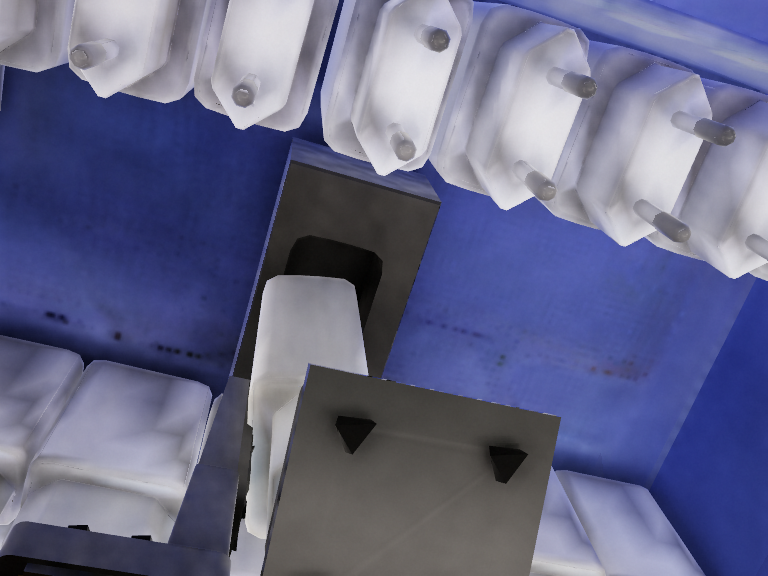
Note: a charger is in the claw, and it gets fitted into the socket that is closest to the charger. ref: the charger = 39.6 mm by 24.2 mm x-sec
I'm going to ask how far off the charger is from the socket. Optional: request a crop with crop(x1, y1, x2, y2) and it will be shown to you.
crop(140, 190, 460, 510)
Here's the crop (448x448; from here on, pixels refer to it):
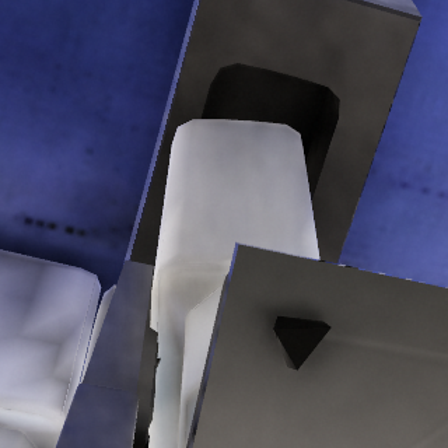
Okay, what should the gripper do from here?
Roll the charger 11.8° clockwise, as seen from its back end. Shift the charger 4.1 mm right and 7.9 mm toward the camera. Then guide it straight in.
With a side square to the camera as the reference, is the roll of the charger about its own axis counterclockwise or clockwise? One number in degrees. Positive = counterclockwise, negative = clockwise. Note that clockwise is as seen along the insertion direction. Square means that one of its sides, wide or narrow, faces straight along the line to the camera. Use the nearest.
-3.3
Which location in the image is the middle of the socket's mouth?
[254, 170]
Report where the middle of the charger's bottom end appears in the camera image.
[233, 214]
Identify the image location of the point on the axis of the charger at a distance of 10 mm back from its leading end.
[233, 239]
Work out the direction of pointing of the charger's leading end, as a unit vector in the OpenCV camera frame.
[-0.09, -0.38, 0.92]
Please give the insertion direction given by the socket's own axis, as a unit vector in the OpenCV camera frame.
[-0.09, -0.37, 0.93]
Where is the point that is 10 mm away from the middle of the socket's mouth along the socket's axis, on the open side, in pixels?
[255, 192]
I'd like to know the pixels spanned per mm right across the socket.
5.3
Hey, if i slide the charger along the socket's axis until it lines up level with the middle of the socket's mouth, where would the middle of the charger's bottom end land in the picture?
[233, 208]
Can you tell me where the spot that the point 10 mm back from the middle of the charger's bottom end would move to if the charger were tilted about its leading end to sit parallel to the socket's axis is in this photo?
[233, 238]
